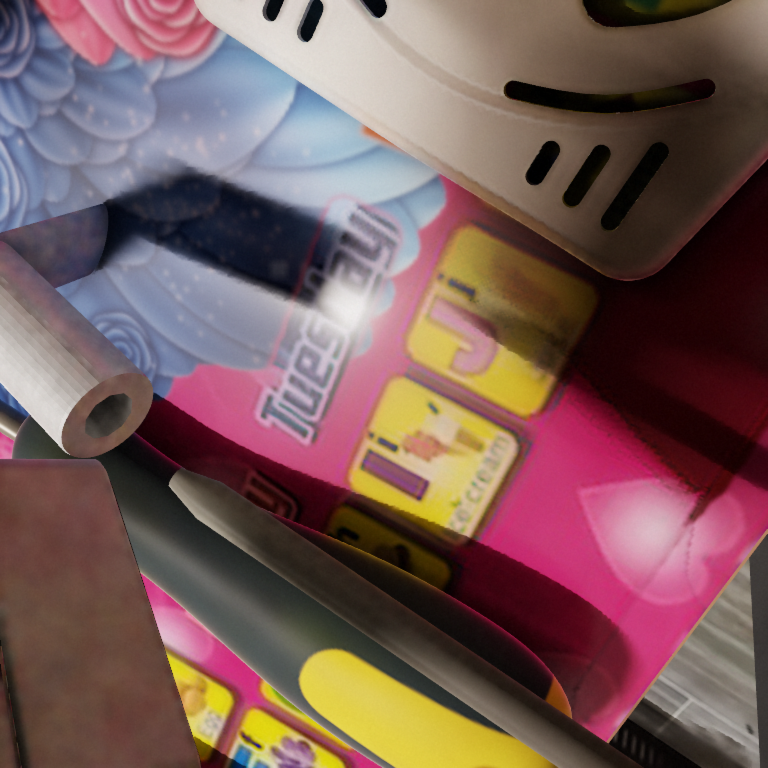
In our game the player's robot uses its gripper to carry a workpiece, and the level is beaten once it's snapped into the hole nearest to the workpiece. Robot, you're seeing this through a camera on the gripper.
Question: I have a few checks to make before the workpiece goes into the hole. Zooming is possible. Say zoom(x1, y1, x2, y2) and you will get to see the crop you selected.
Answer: zoom(20, 270, 310, 560)
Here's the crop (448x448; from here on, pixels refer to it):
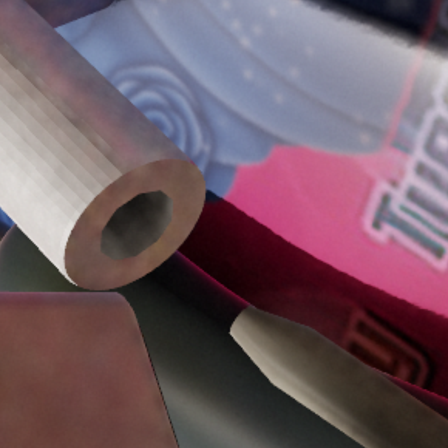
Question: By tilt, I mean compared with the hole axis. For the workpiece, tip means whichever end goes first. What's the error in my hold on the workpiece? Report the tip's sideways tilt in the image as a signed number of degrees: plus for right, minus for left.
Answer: -10°
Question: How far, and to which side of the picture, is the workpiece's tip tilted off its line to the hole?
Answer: 10° to the left
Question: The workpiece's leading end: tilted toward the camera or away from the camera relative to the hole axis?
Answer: toward
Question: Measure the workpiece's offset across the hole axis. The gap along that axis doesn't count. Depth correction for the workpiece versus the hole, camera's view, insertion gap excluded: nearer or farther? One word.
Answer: farther
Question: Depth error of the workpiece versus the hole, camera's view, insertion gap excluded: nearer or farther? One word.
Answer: nearer
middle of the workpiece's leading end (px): [240, 320]
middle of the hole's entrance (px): [137, 225]
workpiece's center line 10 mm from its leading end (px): [327, 379]
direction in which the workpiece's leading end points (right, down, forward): [-0.83, -0.53, 0.15]
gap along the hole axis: 18 mm
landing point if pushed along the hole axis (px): [127, 205]
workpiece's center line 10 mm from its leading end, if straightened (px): [309, 389]
